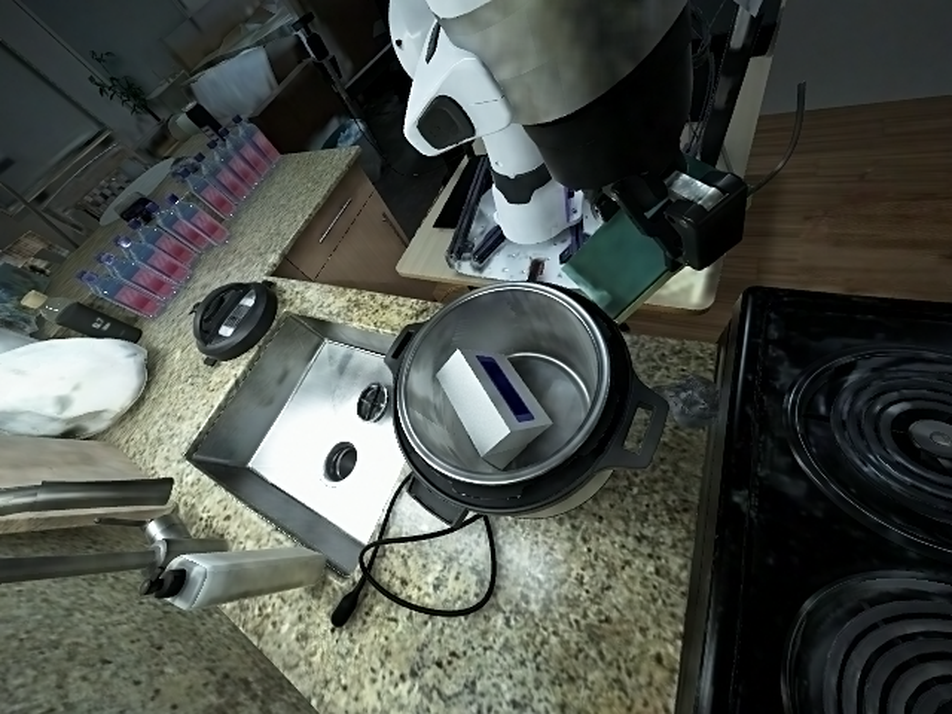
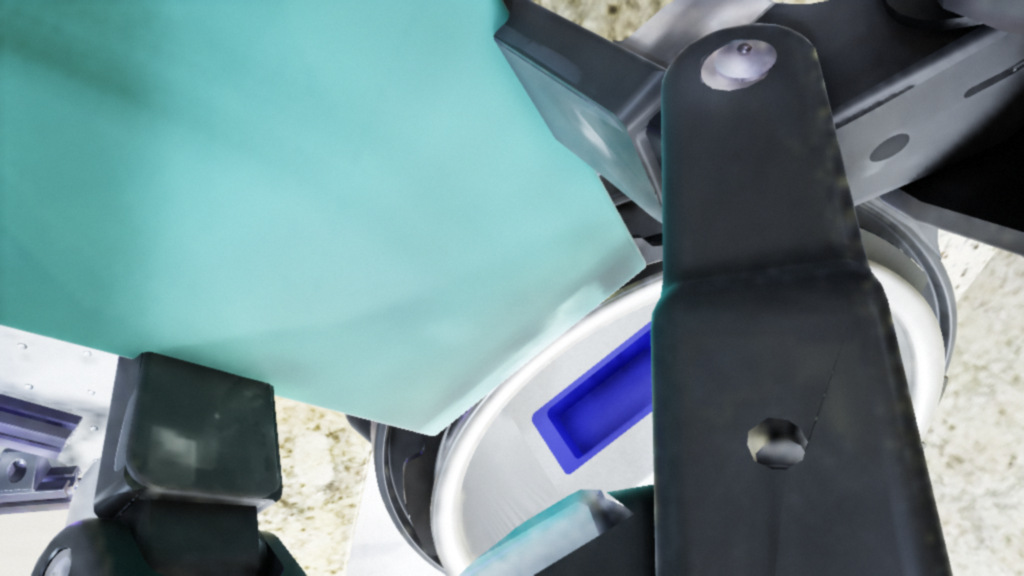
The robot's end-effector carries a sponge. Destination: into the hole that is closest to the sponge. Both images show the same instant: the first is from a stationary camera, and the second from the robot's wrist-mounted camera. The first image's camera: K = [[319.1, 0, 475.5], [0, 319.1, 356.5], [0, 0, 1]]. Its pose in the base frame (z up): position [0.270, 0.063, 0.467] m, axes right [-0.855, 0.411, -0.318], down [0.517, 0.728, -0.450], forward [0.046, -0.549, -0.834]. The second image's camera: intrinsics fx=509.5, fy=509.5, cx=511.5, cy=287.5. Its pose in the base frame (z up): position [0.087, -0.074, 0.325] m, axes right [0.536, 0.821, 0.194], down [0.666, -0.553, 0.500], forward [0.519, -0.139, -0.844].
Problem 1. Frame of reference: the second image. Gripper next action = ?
Swing the sponge's rear end 3 degrees right and 3 degrees down in the image, pivoting on its leading end. Shift the sponge 3.7 mm right and 3.2 mm up in the image. Then guide it straight in.
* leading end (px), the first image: (589, 296)
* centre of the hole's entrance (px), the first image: (504, 386)
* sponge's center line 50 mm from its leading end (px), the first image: (633, 253)
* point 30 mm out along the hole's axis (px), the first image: (522, 368)
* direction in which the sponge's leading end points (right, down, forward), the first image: [-0.63, 0.68, 0.37]
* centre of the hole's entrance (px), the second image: (619, 389)
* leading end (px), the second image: (514, 319)
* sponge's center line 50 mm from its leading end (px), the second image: (403, 233)
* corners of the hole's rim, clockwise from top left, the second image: (544, 412), (660, 320), (700, 364), (577, 460)
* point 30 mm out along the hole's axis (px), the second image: (606, 377)
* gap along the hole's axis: 126.6 mm
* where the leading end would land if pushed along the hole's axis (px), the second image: (612, 396)
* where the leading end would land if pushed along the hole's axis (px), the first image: (502, 383)
